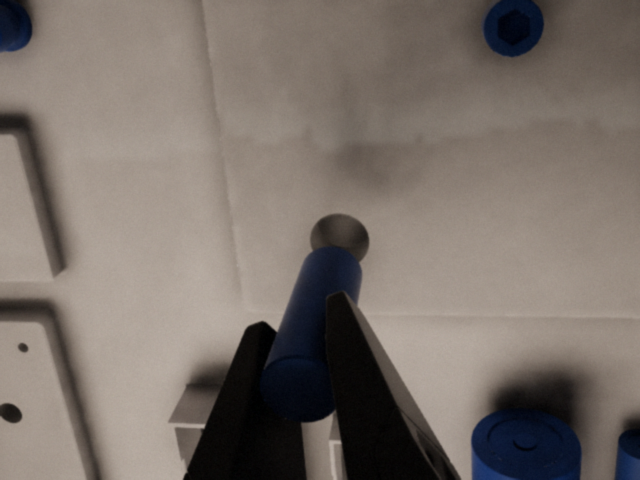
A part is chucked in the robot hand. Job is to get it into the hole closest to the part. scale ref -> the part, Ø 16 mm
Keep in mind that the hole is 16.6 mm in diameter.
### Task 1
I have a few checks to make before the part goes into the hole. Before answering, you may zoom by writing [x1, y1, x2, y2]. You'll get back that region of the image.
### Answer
[220, 150, 480, 410]
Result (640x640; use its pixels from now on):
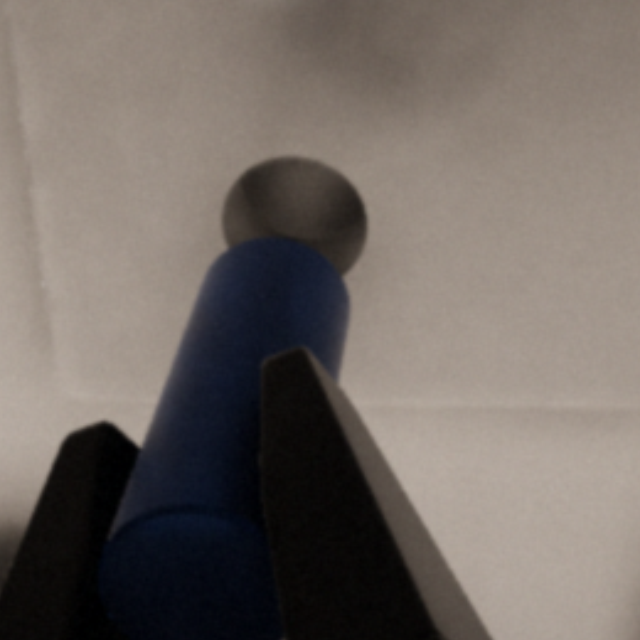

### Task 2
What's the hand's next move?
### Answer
It's lined up and straight, so push it straight in.
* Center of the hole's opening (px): (294, 224)
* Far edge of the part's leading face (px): (257, 367)
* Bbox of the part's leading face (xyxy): [200, 235, 351, 370]
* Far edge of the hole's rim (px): (277, 286)
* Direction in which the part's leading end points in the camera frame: [0.14, -0.41, 0.90]
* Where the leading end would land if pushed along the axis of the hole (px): (297, 224)
